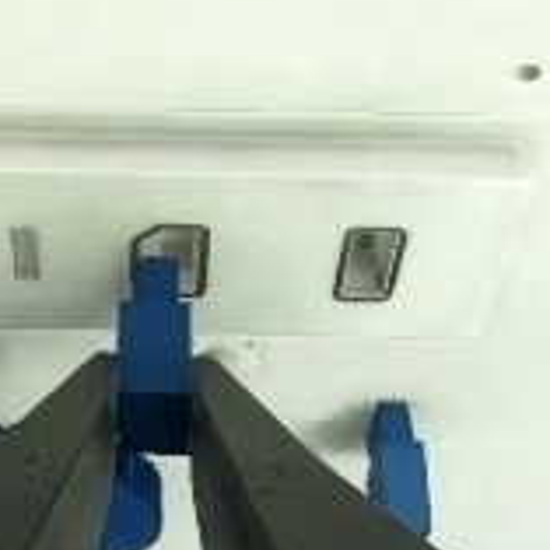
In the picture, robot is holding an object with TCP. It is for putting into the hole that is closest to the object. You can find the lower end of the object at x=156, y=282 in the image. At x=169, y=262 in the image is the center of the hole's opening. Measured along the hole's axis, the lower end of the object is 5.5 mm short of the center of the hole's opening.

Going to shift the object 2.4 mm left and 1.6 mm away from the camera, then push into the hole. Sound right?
Not yet. That move goes the wrong way. Move the object 2.4 mm right and 1.6 mm away from the camera. Then slide it straight in.
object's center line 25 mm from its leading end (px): x=153, y=418
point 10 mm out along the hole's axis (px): x=169, y=309
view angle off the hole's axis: 55.2°
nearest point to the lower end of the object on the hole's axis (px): x=169, y=287
